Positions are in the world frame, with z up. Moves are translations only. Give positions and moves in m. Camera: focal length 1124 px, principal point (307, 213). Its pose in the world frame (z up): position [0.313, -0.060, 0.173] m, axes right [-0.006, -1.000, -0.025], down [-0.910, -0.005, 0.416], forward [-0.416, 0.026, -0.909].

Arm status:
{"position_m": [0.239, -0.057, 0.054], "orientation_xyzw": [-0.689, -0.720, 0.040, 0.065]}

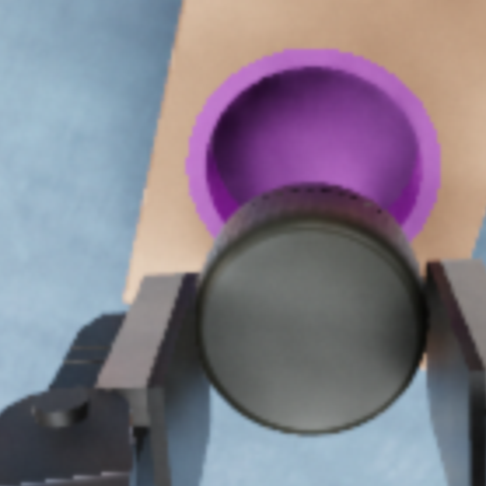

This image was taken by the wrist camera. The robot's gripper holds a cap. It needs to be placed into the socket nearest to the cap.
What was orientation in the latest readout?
[-0.689, -0.720, 0.040, 0.065]
